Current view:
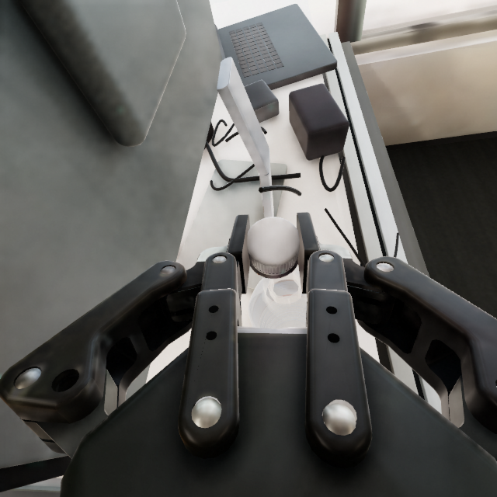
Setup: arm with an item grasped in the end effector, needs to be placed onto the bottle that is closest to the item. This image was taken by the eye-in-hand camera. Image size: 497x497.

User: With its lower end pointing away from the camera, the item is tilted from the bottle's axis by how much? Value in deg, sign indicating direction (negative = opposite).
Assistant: +6

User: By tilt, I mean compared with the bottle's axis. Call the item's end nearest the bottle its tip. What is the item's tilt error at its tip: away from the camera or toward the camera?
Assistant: The tip is off by 6° away from the camera.

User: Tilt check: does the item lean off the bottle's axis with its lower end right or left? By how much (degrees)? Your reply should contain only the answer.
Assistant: Left, 4 deg

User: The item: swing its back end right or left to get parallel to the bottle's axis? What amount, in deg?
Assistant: Left, 4 deg

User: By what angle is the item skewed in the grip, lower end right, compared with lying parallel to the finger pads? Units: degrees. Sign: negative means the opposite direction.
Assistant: 0
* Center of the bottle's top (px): (284, 283)
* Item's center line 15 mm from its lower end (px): (272, 240)
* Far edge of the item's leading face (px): (269, 230)
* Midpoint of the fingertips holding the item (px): (272, 229)
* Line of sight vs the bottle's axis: 24 deg
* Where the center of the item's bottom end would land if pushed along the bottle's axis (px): (279, 282)
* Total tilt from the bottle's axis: 8 deg
